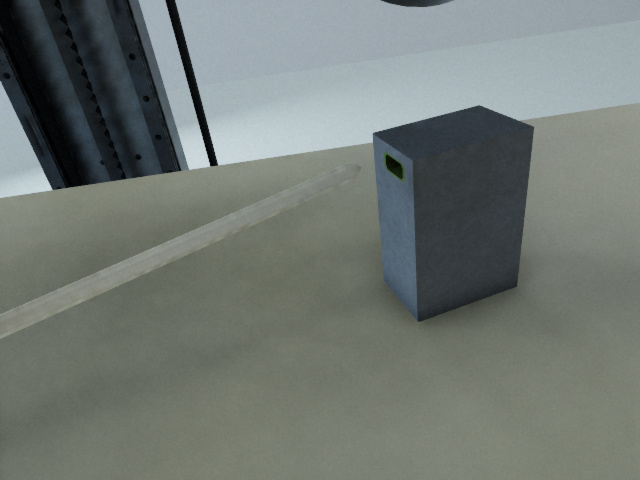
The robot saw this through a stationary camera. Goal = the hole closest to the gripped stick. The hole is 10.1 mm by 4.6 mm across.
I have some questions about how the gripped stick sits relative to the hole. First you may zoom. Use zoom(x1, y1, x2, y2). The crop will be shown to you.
zoom(240, 50, 440, 250)
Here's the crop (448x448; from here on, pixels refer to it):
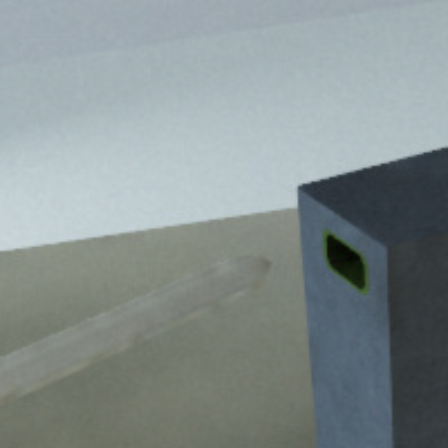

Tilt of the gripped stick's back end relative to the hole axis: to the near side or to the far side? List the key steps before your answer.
If it were straight, the gripped stick would be seen about 71° from end-on
It's seen about 66° from end-on
Its back end leans 71 - 66 = 5° to the near side, so its leading end points to the far side
Final answer: near side

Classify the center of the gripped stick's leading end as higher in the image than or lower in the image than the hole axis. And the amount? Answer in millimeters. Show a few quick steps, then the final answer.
Leading end at (266, 263), hole at (344, 261)
Gap along the axis ≈ 10.8 mm
Pushed straight in, it lands at (348, 241)
Its miss has a component of 18.6 px toward the top of the picture
Scale that way ≈ 8.29 px/mm
Offset = 18.6 / 8.29 = 2.2 mm
Final answer: higher, 2.2 mm

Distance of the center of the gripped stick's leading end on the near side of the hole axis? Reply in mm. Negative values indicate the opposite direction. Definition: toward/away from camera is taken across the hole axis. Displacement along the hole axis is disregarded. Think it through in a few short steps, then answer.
Leading end at (266, 263), hole at (344, 261)
Gap along the axis ≈ 10.8 mm
Pushed straight in, it lands at (348, 241)
Its miss has a component of 7.9 px to the near side
Scale that way ≈ 3.35 px/mm
Offset = 7.9 / 3.35 = 2.4 mm
Final answer: 2.4

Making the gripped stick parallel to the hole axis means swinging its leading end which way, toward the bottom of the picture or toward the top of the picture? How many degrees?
down, 8°

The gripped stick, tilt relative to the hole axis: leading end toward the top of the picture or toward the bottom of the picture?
up
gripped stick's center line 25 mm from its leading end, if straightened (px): (63, 319)
